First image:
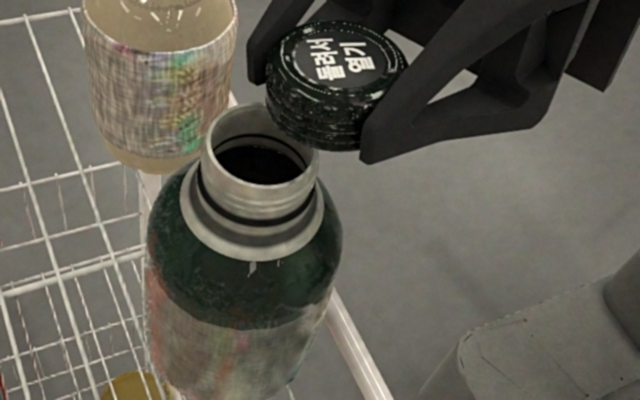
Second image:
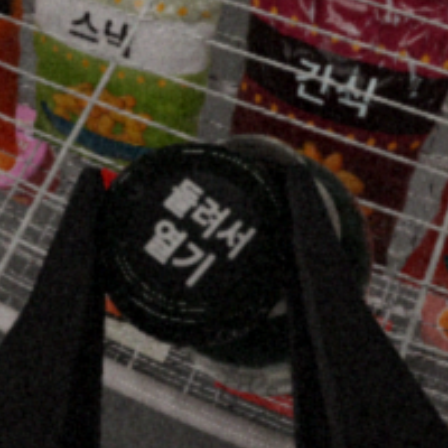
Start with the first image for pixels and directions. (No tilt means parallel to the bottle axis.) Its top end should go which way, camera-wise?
Toward the camera.

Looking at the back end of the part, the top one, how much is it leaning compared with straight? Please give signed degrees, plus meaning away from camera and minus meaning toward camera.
+4.1°

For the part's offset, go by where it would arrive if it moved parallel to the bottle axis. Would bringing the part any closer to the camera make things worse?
No

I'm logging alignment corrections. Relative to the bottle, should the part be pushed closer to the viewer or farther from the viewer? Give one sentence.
It should be pushed closer to the viewer.

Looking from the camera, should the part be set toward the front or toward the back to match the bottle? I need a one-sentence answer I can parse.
It should be set toward the front.

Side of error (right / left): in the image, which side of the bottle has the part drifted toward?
Right

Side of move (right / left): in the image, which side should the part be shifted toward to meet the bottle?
Left

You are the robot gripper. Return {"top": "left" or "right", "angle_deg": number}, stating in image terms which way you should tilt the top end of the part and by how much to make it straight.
{"top": "right", "angle_deg": 6.1}
